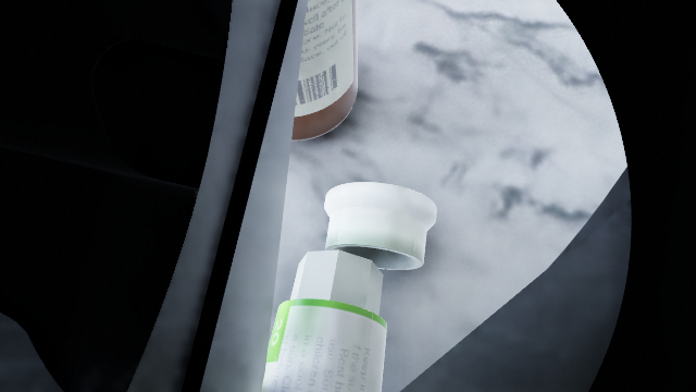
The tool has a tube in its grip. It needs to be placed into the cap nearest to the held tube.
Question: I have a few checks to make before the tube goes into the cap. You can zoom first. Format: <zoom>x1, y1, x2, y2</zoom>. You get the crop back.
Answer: <zoom>220, 122, 490, 392</zoom>
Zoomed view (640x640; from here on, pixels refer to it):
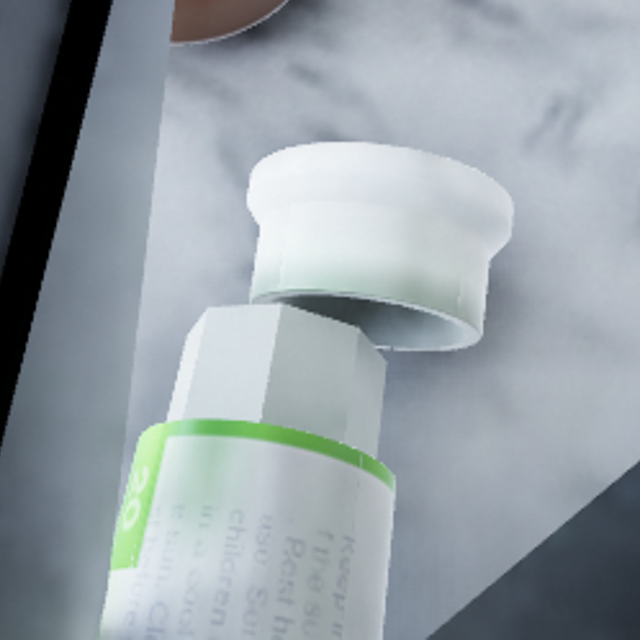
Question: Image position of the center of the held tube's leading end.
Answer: [286, 347]
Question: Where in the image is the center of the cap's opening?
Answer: [363, 323]
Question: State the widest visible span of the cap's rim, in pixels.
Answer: 204 px
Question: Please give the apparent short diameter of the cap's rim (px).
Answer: 45 px
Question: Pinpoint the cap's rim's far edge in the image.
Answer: [357, 343]
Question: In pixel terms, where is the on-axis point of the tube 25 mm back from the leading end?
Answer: [247, 571]
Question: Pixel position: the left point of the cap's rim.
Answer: [262, 308]
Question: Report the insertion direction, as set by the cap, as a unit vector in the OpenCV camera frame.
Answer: [0.15, -0.92, 0.36]
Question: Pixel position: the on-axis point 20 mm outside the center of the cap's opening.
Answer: [341, 493]
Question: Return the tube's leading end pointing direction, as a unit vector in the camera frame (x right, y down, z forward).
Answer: [0.15, -0.82, 0.55]
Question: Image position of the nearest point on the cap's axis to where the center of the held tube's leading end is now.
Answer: [358, 363]
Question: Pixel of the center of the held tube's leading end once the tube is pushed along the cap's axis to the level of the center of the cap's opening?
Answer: [292, 307]
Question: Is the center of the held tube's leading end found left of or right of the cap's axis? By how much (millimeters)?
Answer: left, 8.9 mm
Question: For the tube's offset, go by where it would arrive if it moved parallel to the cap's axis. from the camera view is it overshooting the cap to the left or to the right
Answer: to the left
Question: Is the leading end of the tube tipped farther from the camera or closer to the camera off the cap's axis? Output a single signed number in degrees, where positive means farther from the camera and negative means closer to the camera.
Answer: +13
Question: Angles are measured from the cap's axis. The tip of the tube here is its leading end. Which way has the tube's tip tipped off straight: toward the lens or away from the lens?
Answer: Away from the lens, by 13°.
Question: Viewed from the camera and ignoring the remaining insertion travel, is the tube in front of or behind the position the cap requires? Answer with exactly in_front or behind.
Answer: in_front
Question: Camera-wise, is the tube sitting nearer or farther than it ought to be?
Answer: nearer
